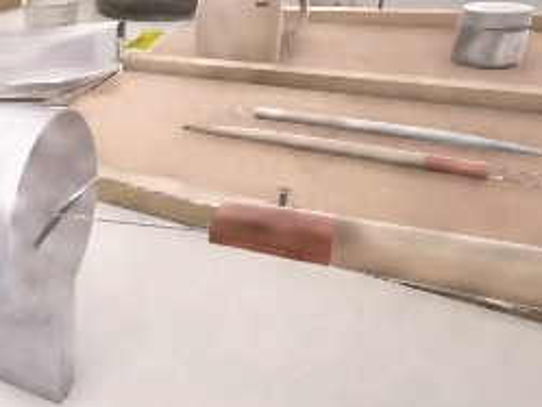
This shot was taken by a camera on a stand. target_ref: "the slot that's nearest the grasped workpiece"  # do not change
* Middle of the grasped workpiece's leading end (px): (75, 194)
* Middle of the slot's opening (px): (60, 215)
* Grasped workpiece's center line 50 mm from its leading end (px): (218, 220)
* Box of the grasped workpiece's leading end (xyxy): [51, 176, 95, 214]
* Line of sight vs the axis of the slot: 69°
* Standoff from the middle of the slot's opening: 5.7 mm
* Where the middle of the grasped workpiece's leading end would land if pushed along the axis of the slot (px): (61, 191)
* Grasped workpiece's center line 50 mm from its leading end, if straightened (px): (219, 221)
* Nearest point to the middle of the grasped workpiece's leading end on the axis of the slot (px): (74, 218)
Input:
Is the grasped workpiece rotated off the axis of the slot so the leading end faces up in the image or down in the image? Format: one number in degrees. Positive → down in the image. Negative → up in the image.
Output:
0
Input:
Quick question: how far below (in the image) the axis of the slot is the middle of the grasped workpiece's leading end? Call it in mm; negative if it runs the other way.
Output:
-8.9
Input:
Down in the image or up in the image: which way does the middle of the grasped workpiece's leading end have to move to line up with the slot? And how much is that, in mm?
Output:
Down, 8.9 mm
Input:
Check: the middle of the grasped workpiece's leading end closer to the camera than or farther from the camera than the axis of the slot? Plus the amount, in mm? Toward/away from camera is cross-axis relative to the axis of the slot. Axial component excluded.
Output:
Hard to tell from this view: somewhere between 11.0 mm closer and 1.0 mm closer. A closer look or another angle would help.
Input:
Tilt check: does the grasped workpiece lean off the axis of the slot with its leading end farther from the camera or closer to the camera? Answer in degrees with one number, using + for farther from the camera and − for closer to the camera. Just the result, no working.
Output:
1
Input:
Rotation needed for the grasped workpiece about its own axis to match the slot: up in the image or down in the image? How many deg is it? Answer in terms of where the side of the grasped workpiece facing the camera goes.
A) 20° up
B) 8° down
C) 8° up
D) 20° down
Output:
B
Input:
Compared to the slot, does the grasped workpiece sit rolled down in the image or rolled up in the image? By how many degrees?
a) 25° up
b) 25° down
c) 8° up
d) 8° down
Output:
c
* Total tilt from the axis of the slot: 1°
